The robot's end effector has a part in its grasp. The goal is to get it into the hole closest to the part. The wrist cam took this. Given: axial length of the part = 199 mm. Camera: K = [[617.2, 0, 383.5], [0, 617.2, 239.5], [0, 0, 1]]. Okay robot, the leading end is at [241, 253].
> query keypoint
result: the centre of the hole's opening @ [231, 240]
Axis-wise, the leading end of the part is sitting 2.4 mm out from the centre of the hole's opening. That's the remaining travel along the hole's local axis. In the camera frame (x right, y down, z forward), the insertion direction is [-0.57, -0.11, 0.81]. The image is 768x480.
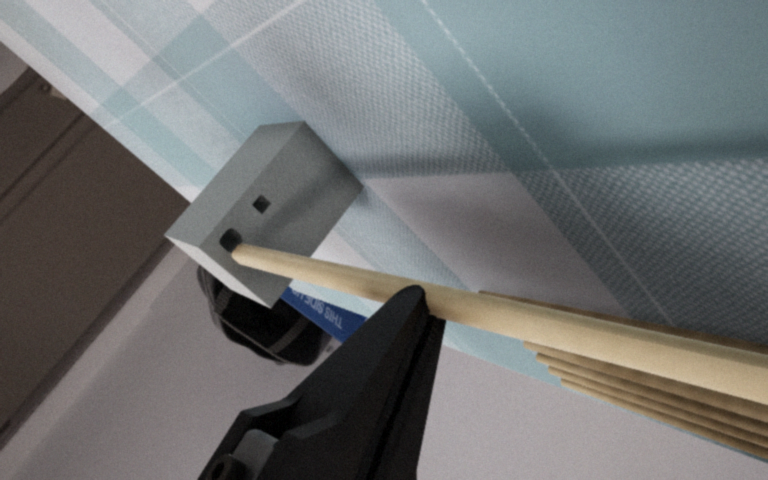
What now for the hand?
Tilt the part's back end 2° away from the camera, pivoting on its leading end. Shift the part 3.0 mm up in the image and 3.5 mm towards the camera. Then push it straight in.
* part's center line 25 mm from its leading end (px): [273, 261]
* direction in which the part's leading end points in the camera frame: [-0.55, -0.07, 0.83]
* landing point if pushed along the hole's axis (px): [238, 252]
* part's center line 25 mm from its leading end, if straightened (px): [275, 265]
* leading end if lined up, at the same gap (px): [234, 241]
